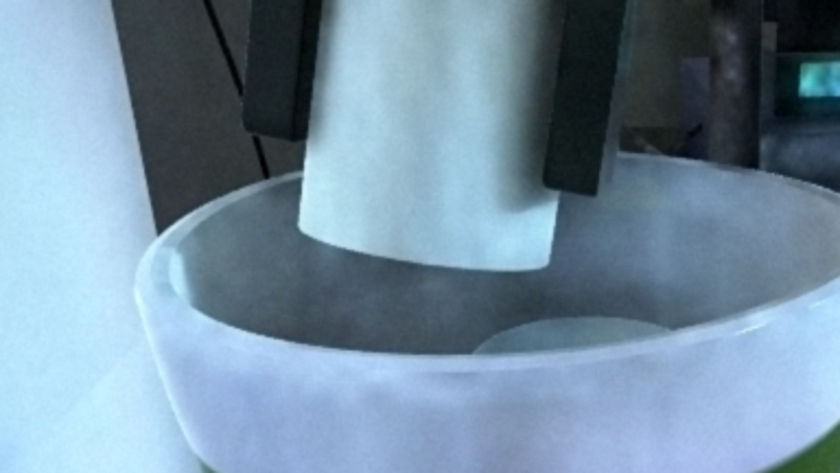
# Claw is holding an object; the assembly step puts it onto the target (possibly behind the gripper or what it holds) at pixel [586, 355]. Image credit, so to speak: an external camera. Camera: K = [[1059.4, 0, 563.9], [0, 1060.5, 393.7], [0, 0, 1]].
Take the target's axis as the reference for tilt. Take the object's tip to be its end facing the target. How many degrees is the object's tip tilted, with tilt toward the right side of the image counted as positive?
-11.3°
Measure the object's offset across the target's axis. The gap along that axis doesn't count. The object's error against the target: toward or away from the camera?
Away
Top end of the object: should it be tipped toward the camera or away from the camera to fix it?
toward
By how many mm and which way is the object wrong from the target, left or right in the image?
21.9 mm left
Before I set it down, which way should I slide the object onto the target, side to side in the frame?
Right
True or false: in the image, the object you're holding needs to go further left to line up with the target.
False
